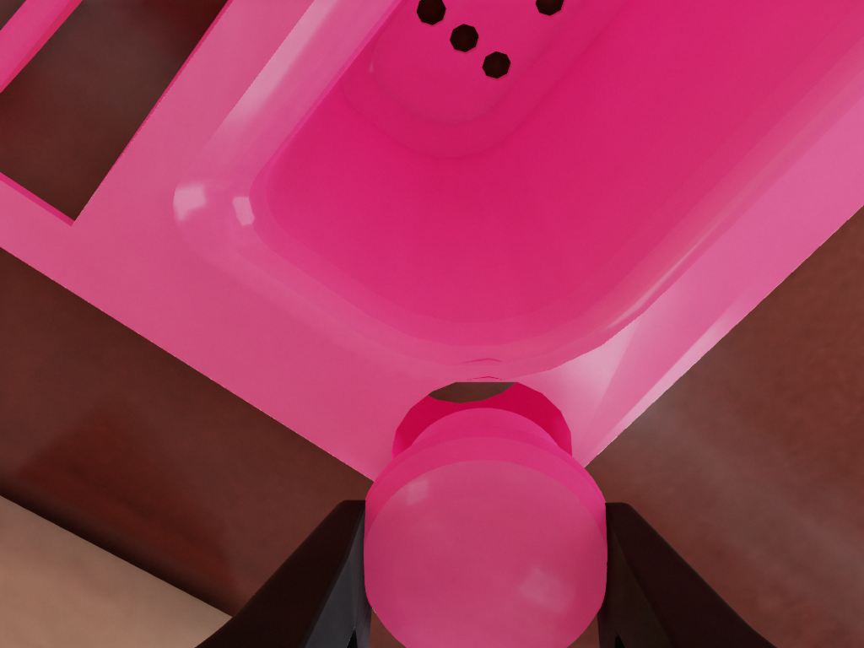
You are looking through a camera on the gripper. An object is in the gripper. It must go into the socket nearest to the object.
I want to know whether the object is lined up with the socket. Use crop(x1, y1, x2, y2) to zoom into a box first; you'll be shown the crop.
crop(280, 228, 700, 648)
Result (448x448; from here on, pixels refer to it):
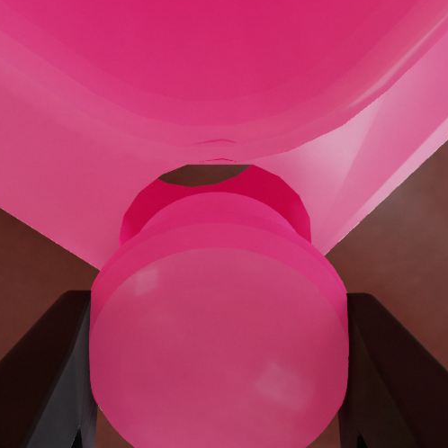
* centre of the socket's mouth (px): [215, 240]
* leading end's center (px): [217, 275]
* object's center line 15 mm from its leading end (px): [217, 340]
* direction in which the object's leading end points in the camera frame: [0.05, -0.31, 0.95]
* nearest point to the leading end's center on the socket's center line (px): [219, 263]
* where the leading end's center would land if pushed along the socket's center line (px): [214, 251]
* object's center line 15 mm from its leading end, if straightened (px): [231, 359]
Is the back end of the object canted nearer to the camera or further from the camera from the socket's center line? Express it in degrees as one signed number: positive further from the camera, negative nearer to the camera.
-10.4
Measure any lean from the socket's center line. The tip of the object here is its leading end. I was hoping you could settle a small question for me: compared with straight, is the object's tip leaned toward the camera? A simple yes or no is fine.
No
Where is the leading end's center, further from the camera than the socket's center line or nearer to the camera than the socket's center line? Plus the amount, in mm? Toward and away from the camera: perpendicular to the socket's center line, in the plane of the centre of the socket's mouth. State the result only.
2 mm further
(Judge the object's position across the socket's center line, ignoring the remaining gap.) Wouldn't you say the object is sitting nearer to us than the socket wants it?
No
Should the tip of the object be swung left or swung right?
It should be swung left.
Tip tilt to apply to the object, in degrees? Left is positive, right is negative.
+4.2°
